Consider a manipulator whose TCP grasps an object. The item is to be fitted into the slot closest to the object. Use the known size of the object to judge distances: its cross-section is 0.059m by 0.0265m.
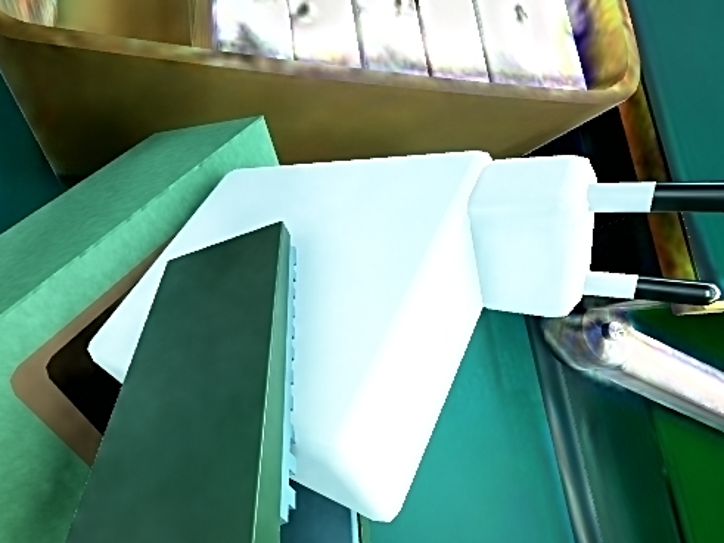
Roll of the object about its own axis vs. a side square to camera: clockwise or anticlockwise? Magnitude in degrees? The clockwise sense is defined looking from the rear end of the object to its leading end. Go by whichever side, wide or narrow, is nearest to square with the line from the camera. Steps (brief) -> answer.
Across its leading end, its midline runs from (119, 379) to (249, 206)
Square to the camera, that would run from (171, 396) to (210, 170)
So it's rolled about 34° clockwise
Final answer: Clockwise, 34 degrees
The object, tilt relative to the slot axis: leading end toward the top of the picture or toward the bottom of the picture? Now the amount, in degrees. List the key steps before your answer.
Leading end at (190, 284)
50 mm back along its center line: (372, 317)
If it were straight, that would be at (372, 320)
The difference has a component of 2.7 px toward the top of the picture
At about 5.65 px/mm, that's 2.7 / 5.65 = 0.5 mm
Its rear end leans asin(0.5 / 50) = 1° that way, so its leading end points toward the bottom of the picture
Final answer: Down, 1 degree
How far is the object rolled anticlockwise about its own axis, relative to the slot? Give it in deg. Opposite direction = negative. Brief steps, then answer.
Across its leading end, its midline runs from (119, 379) to (249, 206)
Matched to the slot, that would run from (105, 366) to (256, 221)
So it's rolled about 10° anticlockwise
Final answer: 10
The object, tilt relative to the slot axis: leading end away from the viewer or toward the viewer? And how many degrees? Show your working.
If it were straight, the object would be seen about 41° from end-on
It's seen about 40° from end-on
Its rear end leans 41 - 40 = 1° toward the viewer, so its leading end points away from the viewer
Final answer: Away, 1 degree
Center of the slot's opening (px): (176, 320)
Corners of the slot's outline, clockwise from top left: (38, 367), (228, 202), (265, 289), (117, 451)
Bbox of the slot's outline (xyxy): [38, 202, 265, 451]
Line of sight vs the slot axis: 40 degrees
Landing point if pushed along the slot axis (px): (183, 283)
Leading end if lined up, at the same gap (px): (183, 322)
